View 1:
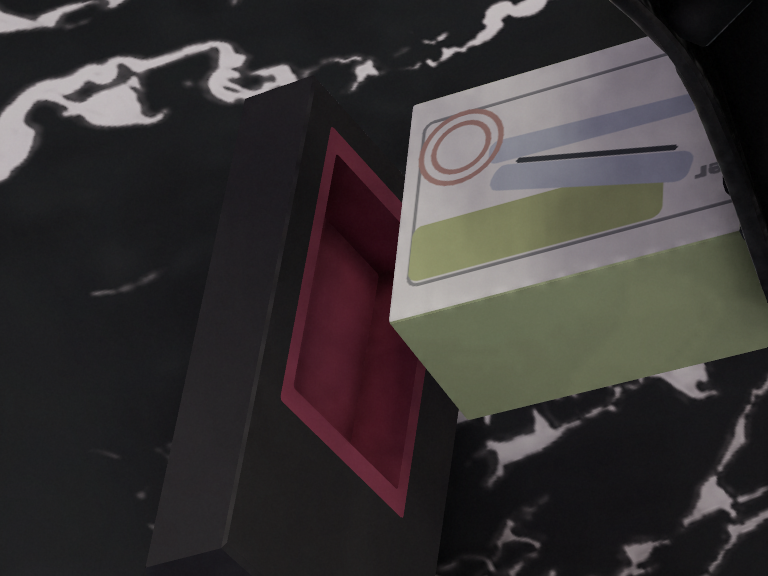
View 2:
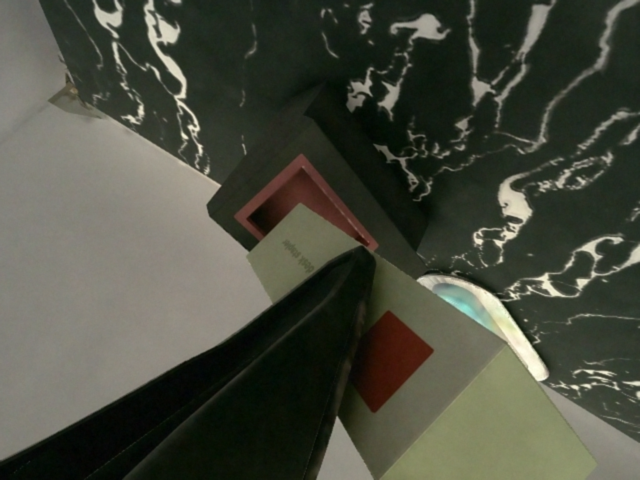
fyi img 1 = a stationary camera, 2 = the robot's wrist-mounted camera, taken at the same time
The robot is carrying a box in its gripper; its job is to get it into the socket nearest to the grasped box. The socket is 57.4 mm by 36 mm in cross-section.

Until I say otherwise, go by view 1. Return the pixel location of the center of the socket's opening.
(366, 319)

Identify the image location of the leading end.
(439, 261)

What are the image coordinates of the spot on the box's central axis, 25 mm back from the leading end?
(559, 229)

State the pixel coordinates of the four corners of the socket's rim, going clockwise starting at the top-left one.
(336, 152), (433, 258), (397, 490), (293, 387)

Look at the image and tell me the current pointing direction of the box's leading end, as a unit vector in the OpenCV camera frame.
[-0.88, 0.24, 0.41]

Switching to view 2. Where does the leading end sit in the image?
(312, 268)

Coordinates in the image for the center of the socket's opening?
(312, 232)

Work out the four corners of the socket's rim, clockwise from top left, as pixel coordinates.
(245, 218), (303, 165), (370, 243), (320, 289)

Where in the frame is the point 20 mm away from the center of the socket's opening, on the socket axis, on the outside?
(326, 248)

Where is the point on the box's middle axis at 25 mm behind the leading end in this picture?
(334, 291)

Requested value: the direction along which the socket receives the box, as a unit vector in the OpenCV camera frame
[-0.33, -0.38, 0.86]

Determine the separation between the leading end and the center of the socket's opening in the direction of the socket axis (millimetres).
23

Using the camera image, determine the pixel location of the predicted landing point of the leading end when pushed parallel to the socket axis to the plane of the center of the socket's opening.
(297, 247)

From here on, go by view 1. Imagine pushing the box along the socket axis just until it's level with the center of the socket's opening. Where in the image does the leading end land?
(337, 292)

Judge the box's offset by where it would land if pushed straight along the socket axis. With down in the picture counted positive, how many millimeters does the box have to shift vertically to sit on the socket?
7 mm

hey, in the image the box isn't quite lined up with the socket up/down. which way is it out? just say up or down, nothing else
up

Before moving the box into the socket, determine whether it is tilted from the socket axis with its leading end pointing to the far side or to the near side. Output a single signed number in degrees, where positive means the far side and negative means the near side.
-5

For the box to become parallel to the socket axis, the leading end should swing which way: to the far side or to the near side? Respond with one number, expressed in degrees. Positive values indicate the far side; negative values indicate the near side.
5

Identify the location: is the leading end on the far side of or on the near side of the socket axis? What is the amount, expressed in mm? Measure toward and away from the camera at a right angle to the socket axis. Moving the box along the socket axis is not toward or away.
8 mm to the near side

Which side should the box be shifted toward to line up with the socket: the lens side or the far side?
the far side

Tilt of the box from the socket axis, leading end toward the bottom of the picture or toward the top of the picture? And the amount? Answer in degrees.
2° up

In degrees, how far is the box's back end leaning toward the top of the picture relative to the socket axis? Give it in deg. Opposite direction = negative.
-2
